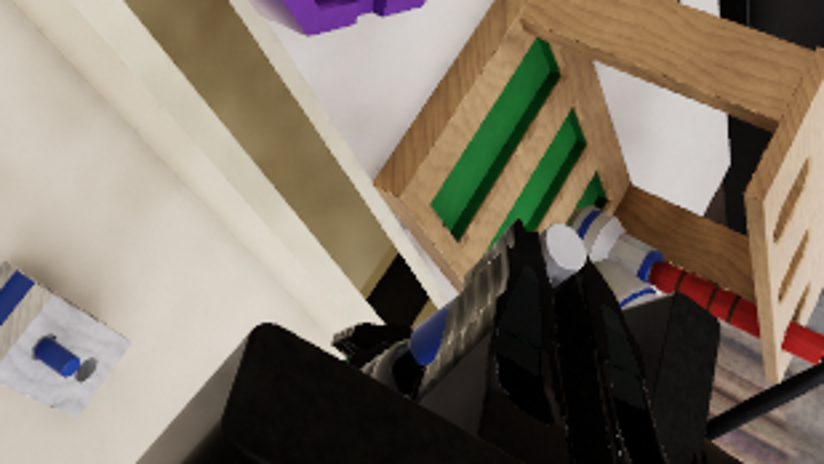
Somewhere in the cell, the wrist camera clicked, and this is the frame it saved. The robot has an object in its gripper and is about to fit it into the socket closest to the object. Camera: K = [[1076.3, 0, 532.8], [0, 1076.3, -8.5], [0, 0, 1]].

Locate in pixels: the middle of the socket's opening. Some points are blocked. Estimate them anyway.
(417, 371)
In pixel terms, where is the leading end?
(426, 347)
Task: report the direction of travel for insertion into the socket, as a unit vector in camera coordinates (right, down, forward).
[-0.45, 0.50, 0.74]
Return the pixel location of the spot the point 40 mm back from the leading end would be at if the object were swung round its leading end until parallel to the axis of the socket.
(517, 285)
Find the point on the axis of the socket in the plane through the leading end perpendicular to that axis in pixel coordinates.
(436, 359)
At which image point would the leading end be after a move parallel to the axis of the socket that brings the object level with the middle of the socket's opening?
(407, 360)
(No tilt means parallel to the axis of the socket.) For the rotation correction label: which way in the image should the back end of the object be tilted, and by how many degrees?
Left, 10°
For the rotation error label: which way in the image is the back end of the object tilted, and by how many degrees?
Right, 10°
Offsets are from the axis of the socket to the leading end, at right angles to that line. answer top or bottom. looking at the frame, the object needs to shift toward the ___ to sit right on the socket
bottom
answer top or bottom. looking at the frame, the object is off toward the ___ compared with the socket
top
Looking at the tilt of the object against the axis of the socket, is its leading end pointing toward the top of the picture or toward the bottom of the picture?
down
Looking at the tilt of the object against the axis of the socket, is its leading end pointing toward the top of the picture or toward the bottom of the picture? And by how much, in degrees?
down, 9°
